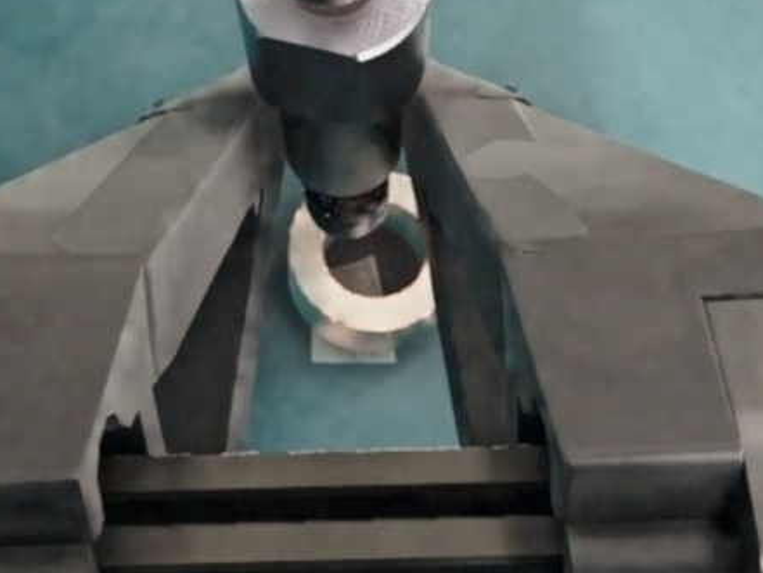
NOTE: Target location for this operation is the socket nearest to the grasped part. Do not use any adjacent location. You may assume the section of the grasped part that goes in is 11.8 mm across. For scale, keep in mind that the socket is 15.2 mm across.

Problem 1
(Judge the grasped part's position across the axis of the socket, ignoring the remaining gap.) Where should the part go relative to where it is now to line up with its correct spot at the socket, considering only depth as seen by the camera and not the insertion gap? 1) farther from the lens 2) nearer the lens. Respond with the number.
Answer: 2
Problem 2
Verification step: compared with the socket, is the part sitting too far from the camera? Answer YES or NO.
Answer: YES
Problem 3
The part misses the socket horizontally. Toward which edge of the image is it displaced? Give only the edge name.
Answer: left
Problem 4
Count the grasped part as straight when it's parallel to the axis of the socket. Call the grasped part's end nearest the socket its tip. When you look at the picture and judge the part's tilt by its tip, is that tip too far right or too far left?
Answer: The tip is too far right.
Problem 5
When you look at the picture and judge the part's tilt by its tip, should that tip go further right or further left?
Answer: The tip should go further left.
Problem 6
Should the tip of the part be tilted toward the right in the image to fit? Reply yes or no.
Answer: no
